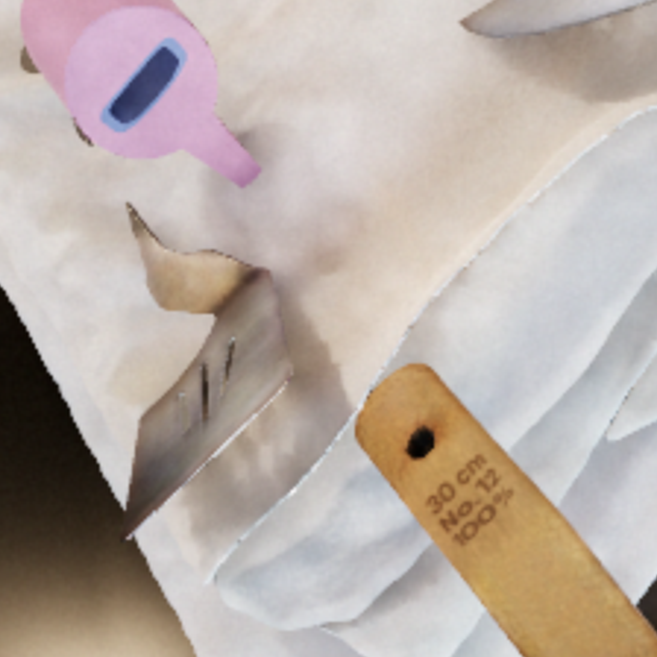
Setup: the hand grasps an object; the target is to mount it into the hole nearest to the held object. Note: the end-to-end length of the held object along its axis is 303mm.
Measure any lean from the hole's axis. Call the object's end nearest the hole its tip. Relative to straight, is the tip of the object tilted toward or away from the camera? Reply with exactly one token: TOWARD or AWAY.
AWAY
